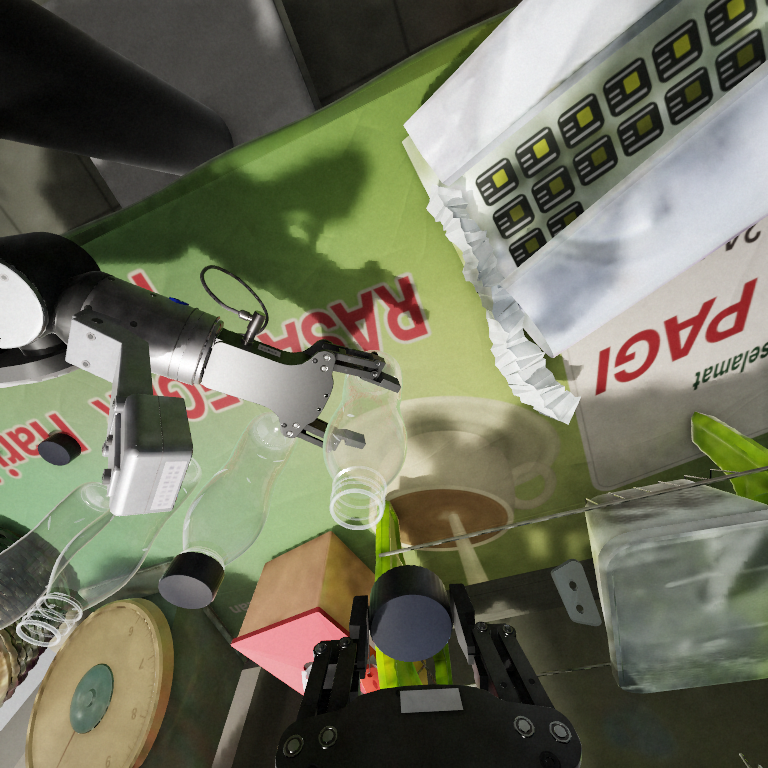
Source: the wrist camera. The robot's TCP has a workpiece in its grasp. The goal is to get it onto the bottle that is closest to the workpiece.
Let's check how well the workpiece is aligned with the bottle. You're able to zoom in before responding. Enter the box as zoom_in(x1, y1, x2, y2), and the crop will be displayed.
zoom_in(330, 460, 550, 680)
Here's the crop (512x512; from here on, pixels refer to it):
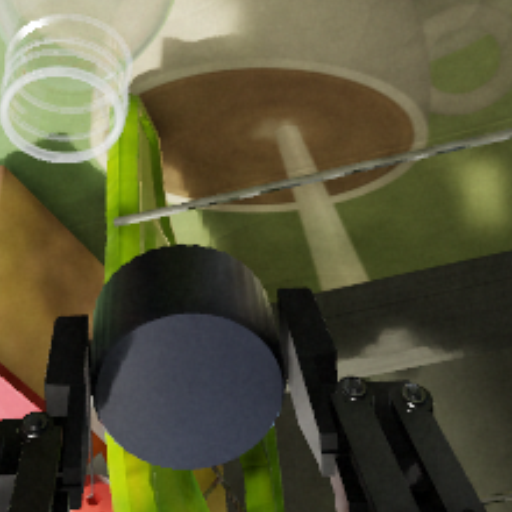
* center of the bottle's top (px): (61, 119)
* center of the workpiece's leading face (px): (182, 321)
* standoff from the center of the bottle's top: 42 mm
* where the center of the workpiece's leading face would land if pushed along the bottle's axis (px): (175, 167)
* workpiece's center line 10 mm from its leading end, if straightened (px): (184, 368)
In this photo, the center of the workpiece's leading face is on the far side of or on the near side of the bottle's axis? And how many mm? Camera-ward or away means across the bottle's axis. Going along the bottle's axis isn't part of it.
16 mm to the far side
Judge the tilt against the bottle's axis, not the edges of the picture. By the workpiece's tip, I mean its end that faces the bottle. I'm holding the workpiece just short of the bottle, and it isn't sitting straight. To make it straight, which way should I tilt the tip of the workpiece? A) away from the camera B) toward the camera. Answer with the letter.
B
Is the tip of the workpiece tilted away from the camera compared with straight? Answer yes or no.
yes
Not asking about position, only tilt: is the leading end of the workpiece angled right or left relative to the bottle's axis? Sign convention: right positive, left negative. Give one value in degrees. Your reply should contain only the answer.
-2
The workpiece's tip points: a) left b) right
a
